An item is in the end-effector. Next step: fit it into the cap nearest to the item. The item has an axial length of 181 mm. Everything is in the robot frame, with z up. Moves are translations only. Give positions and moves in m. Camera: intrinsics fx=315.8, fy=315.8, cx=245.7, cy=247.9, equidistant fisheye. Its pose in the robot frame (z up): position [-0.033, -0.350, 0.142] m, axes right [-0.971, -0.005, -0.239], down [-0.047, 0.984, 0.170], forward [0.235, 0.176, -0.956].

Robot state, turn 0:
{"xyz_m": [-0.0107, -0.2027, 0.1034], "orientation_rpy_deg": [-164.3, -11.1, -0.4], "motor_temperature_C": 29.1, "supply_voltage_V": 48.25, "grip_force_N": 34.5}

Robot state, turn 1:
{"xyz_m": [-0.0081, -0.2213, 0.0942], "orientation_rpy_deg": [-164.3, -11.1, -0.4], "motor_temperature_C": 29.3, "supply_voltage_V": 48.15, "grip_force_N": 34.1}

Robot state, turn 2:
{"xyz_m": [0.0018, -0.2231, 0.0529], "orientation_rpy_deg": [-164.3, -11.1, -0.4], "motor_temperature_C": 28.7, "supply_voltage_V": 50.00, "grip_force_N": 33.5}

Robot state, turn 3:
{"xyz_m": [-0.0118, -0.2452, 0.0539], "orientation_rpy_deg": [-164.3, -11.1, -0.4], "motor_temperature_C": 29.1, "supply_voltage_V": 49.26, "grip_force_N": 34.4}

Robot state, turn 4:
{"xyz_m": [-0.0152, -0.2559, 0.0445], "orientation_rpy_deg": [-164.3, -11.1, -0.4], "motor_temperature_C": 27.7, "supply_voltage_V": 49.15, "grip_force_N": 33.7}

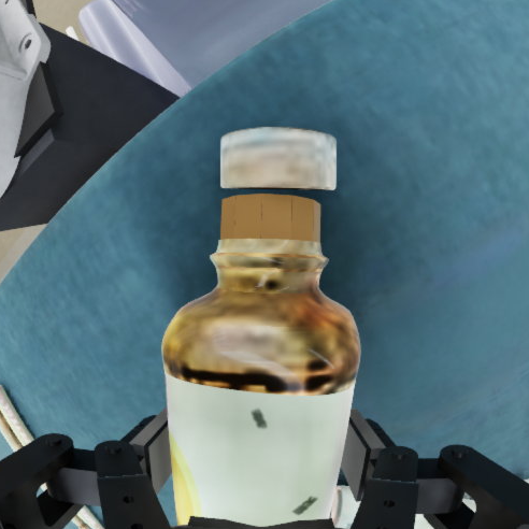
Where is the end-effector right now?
[-0.0152, -0.2559, 0.0445]
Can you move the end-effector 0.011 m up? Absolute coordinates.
[-0.0152, -0.2559, 0.0555]
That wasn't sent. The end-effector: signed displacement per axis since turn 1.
[-0.0071, -0.0346, -0.0497]
